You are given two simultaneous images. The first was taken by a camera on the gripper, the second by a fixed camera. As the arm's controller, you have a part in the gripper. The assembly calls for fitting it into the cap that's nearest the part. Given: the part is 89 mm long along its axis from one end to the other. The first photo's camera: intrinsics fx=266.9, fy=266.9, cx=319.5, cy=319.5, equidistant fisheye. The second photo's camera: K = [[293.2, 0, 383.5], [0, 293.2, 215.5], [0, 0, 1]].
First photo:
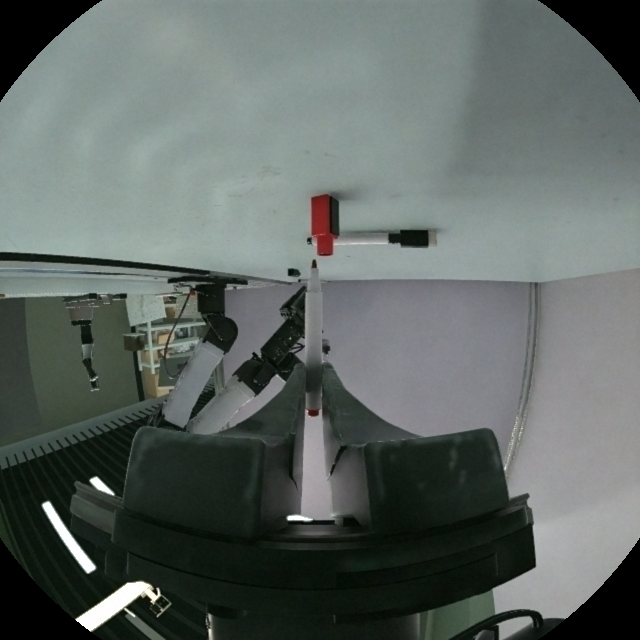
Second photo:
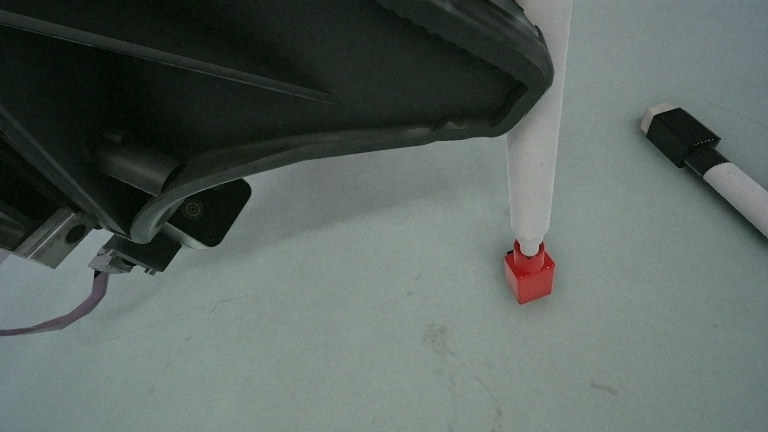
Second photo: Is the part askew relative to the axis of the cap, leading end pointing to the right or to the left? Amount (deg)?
0°
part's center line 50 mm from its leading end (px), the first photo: (313, 349)

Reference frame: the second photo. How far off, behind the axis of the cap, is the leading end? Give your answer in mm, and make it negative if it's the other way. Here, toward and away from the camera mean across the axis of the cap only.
-6

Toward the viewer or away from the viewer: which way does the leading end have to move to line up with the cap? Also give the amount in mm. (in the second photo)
away, 6 mm
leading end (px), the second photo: (529, 257)
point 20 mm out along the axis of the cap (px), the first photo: (325, 290)
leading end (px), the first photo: (314, 259)
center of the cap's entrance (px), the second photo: (528, 245)
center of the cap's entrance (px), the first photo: (325, 254)
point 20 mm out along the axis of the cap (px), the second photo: (528, 208)
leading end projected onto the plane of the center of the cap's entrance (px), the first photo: (314, 254)
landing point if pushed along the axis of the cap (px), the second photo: (529, 261)
